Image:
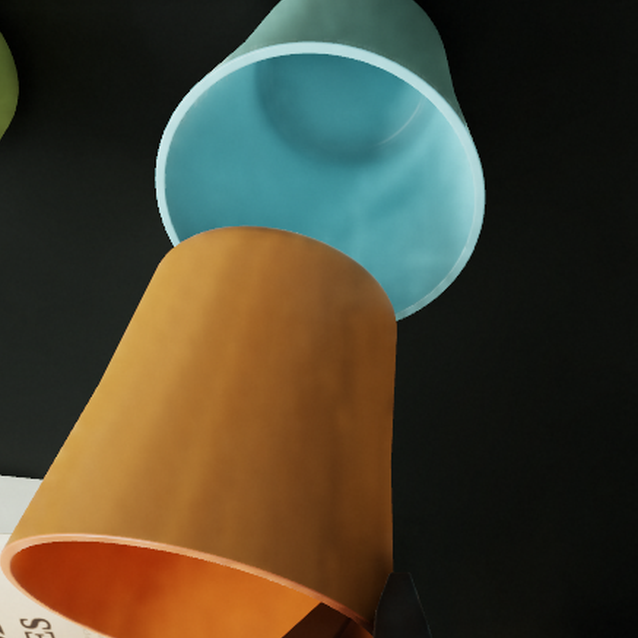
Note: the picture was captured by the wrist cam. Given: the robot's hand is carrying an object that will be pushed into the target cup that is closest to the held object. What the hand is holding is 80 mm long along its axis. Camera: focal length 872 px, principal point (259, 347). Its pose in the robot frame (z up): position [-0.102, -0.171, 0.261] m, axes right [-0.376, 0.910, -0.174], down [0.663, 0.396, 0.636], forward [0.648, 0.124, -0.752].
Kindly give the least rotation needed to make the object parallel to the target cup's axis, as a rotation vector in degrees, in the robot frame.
[4, -16, 0]

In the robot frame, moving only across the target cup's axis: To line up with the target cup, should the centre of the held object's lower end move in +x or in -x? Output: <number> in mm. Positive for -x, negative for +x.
21.7

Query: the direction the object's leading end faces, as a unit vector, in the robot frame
[-0.28, -0.06, -0.96]

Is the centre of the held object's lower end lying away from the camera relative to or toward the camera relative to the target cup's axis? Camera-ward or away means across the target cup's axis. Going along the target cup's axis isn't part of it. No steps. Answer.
away

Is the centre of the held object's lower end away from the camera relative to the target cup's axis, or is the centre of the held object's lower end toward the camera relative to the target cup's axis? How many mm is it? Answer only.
away, 21.5 mm

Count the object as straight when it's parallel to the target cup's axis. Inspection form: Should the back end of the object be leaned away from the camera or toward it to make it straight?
The back end should be leaned 16° toward the camera.

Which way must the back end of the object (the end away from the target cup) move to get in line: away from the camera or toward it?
Toward it

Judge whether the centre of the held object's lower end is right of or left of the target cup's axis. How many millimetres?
left, 3.2 mm

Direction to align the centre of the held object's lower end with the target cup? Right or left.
right
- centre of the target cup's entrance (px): (314, 205)
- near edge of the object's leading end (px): (295, 226)
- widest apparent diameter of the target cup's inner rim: 312 px
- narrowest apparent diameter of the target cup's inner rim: 269 px
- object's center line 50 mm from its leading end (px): (229, 482)
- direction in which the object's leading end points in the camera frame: [0.22, -0.82, 0.54]
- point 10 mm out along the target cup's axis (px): (309, 228)
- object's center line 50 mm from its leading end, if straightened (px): (237, 446)
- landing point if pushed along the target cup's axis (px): (283, 273)
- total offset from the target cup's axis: 21.7 mm
